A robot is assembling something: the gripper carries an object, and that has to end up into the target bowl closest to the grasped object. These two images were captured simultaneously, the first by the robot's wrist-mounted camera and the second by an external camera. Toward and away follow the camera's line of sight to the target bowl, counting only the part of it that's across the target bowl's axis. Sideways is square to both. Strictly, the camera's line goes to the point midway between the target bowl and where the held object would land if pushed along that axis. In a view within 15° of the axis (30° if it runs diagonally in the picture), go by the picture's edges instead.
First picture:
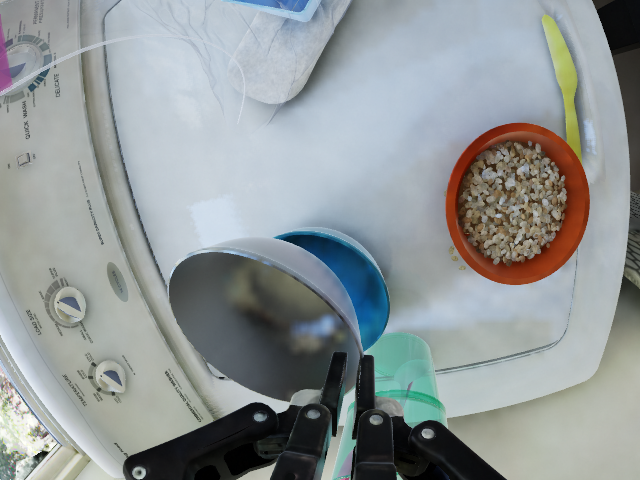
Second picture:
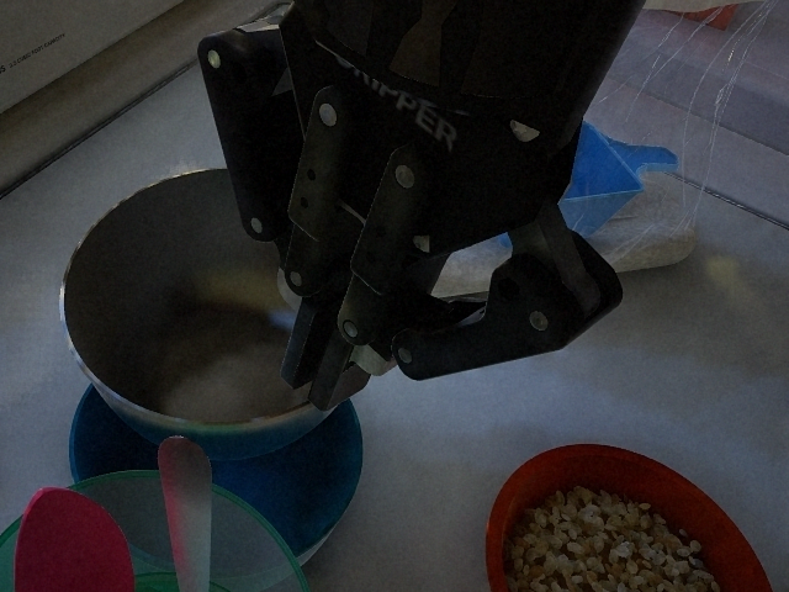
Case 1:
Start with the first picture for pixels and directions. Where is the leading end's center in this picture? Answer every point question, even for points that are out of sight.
(286, 289)
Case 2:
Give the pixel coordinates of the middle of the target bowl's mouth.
(312, 304)
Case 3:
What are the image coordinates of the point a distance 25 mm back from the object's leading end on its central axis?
(271, 313)
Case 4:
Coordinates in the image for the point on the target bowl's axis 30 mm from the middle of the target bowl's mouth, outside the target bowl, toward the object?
(300, 329)
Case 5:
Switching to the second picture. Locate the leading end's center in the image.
(231, 372)
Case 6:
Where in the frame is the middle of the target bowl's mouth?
(221, 436)
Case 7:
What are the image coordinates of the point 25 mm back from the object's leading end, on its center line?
(224, 332)
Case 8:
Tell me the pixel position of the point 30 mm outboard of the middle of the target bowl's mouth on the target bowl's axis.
(225, 386)
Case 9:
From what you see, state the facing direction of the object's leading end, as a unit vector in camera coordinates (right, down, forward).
[-0.04, 0.65, 0.76]
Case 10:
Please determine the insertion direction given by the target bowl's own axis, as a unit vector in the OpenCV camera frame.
[-0.18, 0.68, 0.71]
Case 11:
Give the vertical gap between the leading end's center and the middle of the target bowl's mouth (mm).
11.0
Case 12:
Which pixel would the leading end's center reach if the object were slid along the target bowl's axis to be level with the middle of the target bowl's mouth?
(229, 390)
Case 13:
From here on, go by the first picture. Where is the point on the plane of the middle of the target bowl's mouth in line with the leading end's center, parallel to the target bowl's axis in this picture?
(291, 282)
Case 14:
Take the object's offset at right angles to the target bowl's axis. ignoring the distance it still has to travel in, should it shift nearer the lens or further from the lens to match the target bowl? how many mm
further from the lens, 8.2 mm
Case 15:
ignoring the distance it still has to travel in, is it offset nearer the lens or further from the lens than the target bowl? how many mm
nearer the lens, 8.2 mm
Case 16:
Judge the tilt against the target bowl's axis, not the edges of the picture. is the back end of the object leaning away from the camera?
yes
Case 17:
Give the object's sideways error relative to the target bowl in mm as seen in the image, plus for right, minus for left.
-20.1 mm
